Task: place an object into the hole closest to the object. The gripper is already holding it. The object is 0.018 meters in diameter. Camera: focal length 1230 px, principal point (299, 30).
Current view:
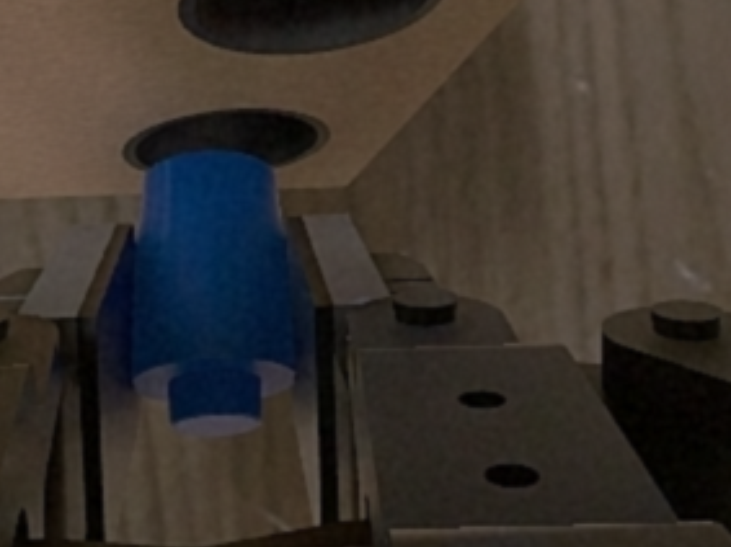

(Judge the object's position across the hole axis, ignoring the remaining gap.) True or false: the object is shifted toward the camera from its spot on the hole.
False
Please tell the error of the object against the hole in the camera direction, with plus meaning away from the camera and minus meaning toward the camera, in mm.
+3.0 mm
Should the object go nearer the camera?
Yes
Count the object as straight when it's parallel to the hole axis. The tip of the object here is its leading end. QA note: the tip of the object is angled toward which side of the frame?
Right
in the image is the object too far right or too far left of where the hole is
too far left
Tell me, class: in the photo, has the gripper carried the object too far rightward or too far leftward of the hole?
It has carried it too far leftward.
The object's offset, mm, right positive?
-2.3 mm
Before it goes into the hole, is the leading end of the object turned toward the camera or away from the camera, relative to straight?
away
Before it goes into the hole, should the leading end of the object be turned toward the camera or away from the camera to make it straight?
toward
